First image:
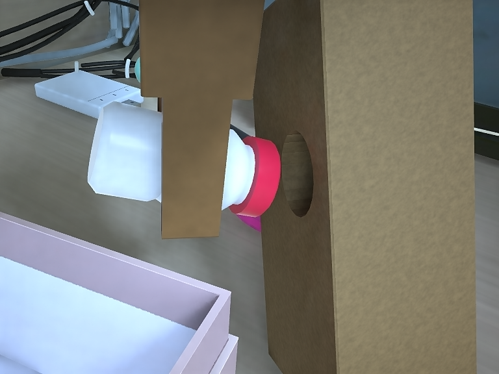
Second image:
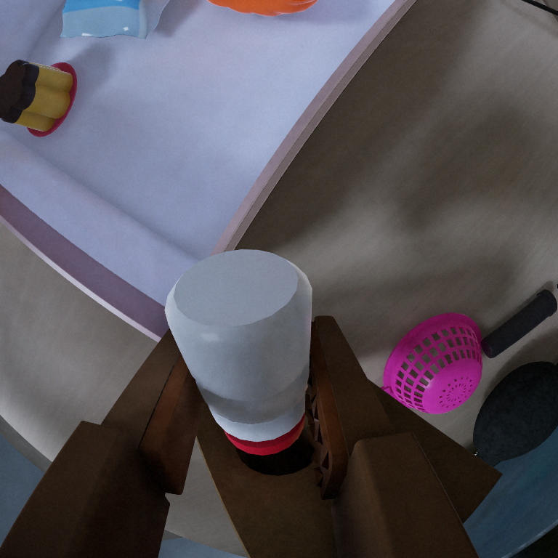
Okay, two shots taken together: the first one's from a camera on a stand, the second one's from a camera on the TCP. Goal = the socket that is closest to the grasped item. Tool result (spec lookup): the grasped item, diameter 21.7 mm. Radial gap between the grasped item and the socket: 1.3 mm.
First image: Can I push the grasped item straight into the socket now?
Not yet. Tilt the grasped item's tail end 15.0 degrees toward the bottom of the picture and 8.9 degrees further from the camera, pivoting on its leading end. Shift the grasped item 3.2 mm further from the camera. Then slide it straight in.
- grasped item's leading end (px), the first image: (263,179)
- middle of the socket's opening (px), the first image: (296,173)
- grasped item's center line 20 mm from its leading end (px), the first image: (193,165)
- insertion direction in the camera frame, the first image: [0.96, -0.09, 0.26]
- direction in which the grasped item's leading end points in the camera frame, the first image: [0.90, 0.17, 0.40]
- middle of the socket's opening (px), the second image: (278,439)
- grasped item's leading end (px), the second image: (263,418)
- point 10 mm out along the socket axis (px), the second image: (275,417)
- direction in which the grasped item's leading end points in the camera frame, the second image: [0.05, 0.80, 0.59]
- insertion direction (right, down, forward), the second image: [0.07, 0.94, 0.32]
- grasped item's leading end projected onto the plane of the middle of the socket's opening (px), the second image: (267,443)
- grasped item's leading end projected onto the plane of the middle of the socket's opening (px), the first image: (300,175)

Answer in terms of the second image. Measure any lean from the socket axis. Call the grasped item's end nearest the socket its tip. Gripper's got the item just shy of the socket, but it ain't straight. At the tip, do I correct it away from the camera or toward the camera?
Toward

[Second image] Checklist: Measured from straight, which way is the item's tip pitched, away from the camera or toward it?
The tip is pitched 17.3° away from the camera.

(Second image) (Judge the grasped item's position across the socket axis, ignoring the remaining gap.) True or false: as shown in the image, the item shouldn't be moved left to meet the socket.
True

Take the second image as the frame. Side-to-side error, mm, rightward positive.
-3.2 mm

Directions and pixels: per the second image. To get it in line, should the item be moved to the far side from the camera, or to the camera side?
To the far side from the camera, 0.8 mm.

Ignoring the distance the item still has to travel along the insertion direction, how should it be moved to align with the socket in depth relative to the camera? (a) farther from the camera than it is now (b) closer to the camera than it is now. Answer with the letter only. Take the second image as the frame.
a
